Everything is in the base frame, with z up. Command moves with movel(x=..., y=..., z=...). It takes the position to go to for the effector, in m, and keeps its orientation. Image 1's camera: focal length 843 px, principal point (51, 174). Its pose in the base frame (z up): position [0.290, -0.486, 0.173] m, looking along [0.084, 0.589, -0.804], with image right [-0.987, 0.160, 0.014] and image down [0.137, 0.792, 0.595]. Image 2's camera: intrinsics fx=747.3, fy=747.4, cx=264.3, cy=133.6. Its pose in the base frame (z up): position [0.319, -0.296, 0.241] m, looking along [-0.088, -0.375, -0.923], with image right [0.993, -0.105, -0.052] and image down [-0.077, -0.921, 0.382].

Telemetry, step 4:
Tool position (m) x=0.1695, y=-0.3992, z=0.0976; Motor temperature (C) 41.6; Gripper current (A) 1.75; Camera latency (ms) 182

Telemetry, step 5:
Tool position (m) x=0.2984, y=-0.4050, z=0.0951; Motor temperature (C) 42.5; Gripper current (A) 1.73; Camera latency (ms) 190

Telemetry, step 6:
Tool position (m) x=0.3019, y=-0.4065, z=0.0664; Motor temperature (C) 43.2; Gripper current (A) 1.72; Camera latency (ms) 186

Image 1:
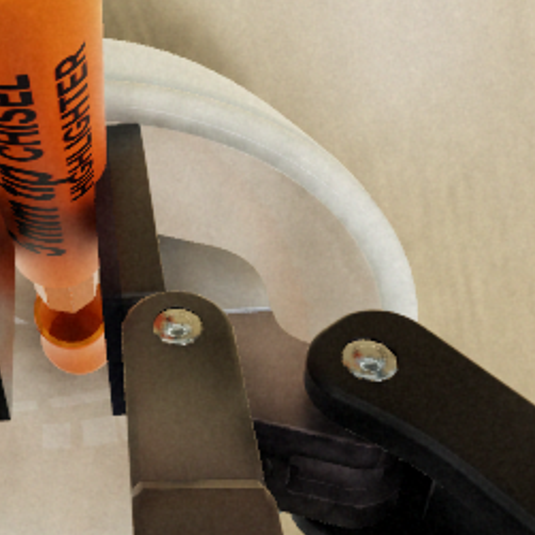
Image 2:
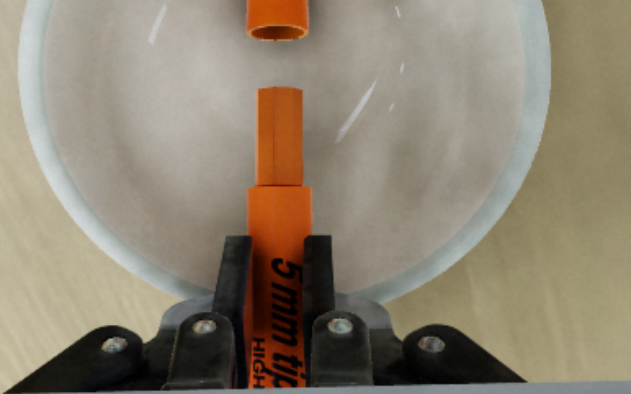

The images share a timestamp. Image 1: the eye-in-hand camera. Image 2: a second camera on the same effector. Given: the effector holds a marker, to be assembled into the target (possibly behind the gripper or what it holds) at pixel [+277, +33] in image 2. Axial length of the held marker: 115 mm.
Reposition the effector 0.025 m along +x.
movel(x=0.3269, y=-0.4065, z=0.0664)
